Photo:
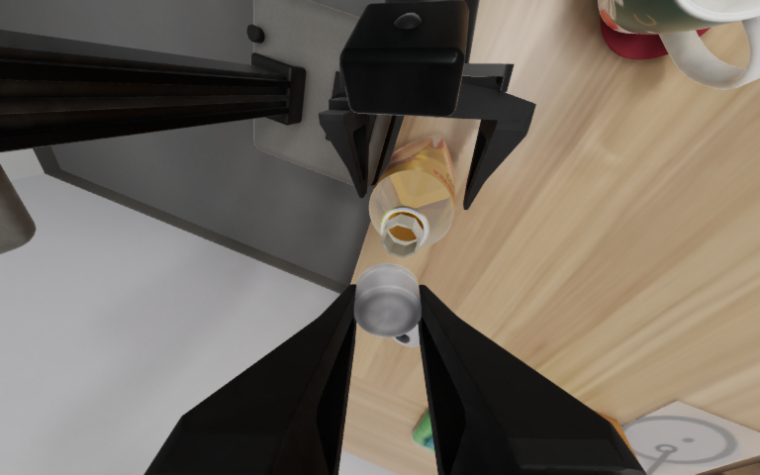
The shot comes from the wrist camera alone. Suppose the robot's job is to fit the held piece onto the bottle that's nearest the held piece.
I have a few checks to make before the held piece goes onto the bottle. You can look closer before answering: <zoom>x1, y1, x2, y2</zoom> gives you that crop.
<zoom>310, 180, 480, 350</zoom>
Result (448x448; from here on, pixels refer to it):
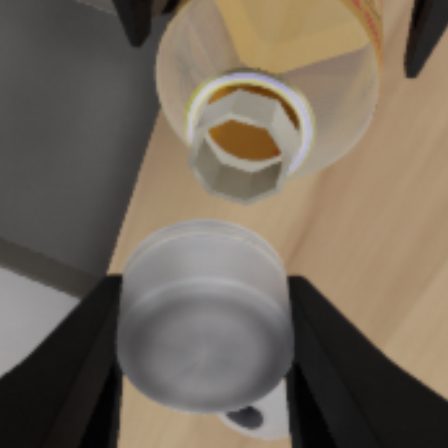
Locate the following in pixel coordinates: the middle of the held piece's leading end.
(204, 289)
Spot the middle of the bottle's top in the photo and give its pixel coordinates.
(238, 161)
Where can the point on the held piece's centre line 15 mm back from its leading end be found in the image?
(205, 350)
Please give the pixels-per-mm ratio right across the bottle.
4.5
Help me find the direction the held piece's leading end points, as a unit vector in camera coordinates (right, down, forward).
[0.02, -0.46, 0.89]
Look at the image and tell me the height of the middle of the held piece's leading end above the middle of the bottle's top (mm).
37.3 mm
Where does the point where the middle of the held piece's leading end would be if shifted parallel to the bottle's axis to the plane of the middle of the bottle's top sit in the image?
(238, 179)
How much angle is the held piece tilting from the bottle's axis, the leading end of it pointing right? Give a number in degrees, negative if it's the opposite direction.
-11.5
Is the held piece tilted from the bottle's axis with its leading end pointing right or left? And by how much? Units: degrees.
Left, 11.5°
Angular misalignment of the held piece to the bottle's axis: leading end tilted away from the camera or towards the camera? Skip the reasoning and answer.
Away
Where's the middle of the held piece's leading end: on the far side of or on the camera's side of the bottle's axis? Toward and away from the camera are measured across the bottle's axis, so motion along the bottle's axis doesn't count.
Far side
